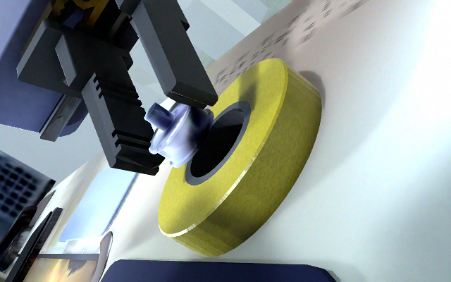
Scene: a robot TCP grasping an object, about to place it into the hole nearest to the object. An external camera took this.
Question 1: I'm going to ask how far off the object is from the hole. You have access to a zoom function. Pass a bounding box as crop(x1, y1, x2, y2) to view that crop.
crop(100, 70, 260, 230)
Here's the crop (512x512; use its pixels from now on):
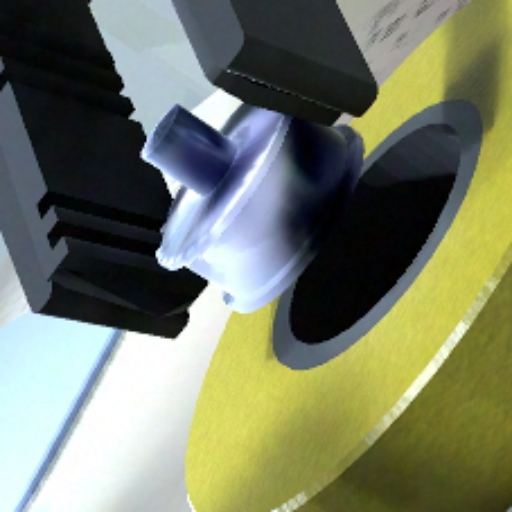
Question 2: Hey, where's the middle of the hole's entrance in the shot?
x=370, y=231
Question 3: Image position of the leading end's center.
x=294, y=220
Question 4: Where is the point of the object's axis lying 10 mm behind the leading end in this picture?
x=209, y=164
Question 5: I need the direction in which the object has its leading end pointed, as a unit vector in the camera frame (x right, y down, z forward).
[0.78, 0.52, 0.34]
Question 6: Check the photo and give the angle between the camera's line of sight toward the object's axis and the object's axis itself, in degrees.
74
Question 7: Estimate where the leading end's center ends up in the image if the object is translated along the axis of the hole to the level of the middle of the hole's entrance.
x=352, y=258
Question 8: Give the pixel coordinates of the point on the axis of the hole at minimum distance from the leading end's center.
x=312, y=192
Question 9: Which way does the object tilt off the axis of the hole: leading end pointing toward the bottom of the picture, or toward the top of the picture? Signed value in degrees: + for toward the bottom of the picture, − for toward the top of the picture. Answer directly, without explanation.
-1
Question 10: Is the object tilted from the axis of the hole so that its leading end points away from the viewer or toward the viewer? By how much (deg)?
1° away
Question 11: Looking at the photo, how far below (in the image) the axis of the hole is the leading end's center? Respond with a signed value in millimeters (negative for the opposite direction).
3
